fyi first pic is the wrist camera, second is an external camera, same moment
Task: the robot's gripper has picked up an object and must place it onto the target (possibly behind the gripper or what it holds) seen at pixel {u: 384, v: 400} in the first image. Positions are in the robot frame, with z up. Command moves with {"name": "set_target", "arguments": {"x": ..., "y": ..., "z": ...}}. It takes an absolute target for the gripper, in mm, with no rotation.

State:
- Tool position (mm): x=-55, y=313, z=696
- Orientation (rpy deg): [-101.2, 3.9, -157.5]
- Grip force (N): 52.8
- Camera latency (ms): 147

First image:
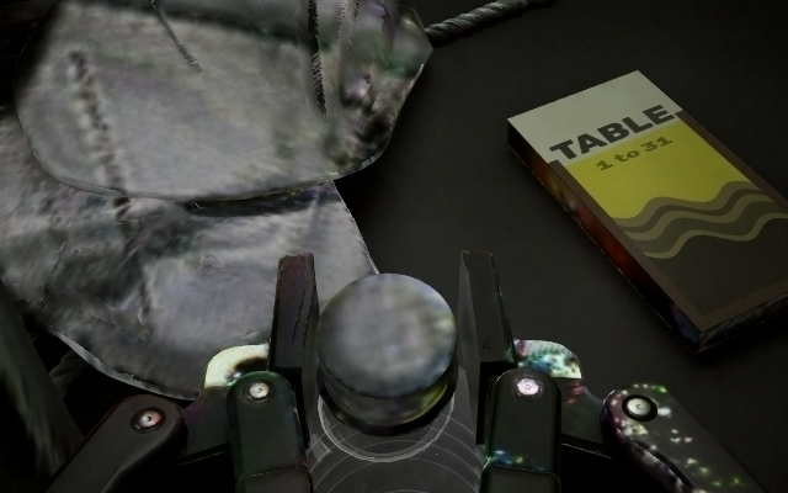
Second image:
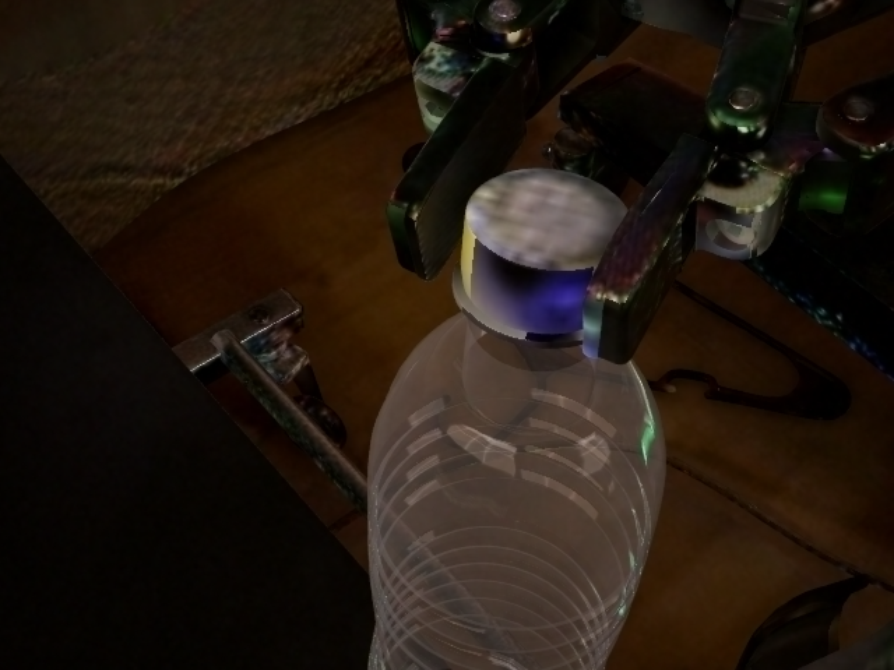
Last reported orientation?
[-101.2, 3.9, -157.5]

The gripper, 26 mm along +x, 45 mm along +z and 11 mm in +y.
{"name": "set_target", "arguments": {"x": -29, "y": 324, "z": 741}}
